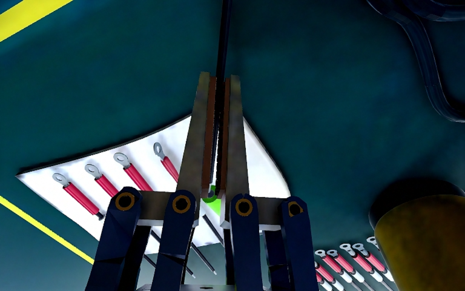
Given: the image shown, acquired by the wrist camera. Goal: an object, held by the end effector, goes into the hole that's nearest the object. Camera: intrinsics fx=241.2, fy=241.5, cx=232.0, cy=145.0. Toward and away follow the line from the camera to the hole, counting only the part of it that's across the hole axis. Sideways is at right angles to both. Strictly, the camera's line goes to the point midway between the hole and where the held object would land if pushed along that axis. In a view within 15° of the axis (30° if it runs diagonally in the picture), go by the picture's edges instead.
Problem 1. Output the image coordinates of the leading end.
(208, 191)

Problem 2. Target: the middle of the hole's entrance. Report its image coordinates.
(210, 193)

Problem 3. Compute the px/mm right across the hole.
1.5

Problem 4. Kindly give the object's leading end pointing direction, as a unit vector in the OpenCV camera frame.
[-0.13, 0.78, 0.61]

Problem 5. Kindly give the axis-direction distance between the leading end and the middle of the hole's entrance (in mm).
3.1 mm

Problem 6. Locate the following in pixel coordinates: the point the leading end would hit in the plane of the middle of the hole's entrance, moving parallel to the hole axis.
(210, 193)

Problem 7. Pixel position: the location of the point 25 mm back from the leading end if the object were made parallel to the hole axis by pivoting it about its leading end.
(192, 173)

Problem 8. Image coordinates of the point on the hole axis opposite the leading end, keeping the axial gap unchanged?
(208, 191)

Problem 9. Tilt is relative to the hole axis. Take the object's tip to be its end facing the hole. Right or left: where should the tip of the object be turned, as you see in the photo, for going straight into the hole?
right

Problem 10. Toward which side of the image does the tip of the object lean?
Left

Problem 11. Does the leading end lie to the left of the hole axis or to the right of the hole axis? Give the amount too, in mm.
Right, 0.2 mm
